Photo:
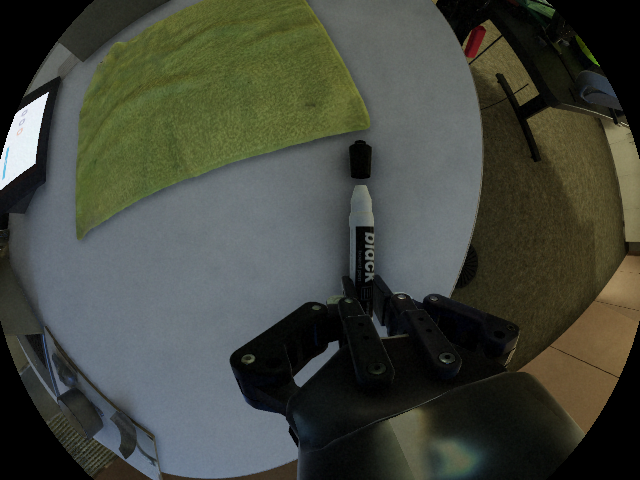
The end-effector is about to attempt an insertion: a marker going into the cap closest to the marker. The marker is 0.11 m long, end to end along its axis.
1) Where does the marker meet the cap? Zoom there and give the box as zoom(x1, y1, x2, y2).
zoom(310, 160, 410, 260)
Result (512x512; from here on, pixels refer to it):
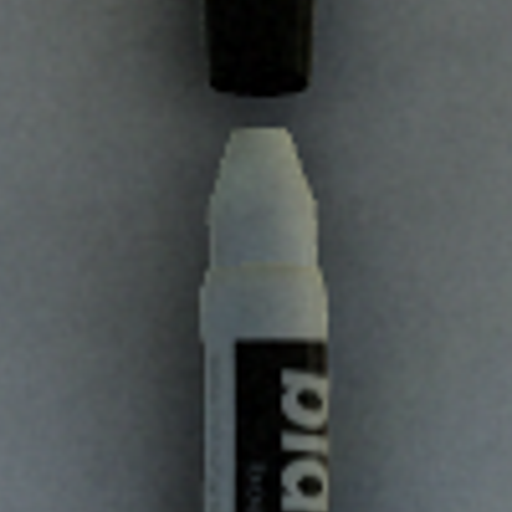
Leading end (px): (259, 133)
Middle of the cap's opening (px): (259, 81)
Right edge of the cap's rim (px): (309, 82)
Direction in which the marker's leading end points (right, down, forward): [-0.01, -1.00, -0.02]
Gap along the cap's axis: 9.8 mm
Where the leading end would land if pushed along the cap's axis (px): (259, 66)
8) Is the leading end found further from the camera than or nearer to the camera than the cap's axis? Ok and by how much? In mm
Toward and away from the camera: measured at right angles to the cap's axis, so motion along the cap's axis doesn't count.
Can't tell exactly from this view: somewhere between 10.0 mm nearer and 2.0 mm further. A closer look or another angle would help.
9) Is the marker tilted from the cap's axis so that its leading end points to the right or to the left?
Left
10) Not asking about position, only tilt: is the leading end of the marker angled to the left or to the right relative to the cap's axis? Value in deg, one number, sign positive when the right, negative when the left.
-2
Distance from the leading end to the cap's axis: 8.0 mm
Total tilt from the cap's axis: 2°
